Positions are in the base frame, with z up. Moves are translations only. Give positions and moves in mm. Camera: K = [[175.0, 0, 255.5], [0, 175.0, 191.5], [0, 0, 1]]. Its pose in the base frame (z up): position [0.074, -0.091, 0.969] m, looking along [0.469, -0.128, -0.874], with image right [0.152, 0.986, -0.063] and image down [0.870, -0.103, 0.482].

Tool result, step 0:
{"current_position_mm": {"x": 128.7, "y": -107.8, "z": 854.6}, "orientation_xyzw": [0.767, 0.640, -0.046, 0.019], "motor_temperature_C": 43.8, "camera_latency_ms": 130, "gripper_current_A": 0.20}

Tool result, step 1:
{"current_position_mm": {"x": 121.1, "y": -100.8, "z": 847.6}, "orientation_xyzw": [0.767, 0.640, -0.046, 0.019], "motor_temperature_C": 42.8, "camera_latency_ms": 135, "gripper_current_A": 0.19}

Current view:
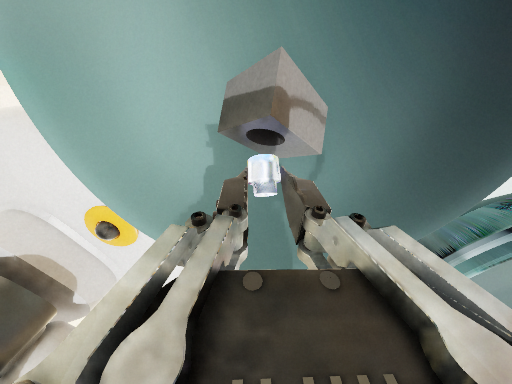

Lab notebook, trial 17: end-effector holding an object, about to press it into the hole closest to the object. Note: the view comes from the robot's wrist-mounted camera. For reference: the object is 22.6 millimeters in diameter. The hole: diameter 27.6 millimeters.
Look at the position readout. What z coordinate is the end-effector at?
847.6 mm
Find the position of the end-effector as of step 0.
{"x": 128.7, "y": -107.8, "z": 854.6}
